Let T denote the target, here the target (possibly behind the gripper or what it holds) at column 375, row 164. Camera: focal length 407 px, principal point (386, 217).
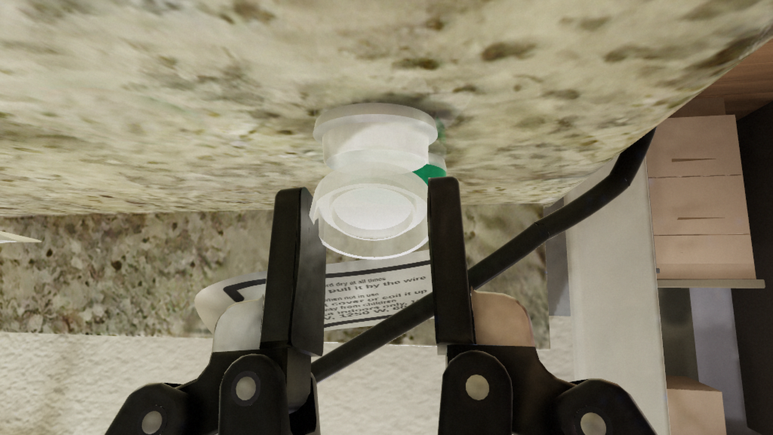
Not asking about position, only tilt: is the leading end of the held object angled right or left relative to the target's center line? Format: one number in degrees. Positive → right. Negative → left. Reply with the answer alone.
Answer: 1
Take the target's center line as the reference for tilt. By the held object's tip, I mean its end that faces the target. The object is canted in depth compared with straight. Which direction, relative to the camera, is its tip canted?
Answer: Away from the camera
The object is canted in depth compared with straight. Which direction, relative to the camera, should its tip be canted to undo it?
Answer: Toward the camera
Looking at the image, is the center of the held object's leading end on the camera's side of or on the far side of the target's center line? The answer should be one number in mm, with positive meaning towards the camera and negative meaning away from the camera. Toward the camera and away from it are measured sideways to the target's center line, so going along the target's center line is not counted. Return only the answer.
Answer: -2
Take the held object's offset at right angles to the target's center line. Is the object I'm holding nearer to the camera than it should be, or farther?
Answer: It's farther than it should be.
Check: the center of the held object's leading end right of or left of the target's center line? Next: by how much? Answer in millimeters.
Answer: 1 mm left
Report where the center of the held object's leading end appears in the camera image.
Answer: (373, 203)
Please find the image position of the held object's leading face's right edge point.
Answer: (433, 205)
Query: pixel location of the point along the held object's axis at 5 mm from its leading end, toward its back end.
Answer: (372, 219)
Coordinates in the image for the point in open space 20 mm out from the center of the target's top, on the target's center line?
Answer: (374, 241)
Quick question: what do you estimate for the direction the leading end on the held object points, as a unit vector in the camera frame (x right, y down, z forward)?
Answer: [0.01, -0.81, 0.59]
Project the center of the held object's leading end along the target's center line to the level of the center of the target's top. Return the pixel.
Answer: (373, 166)
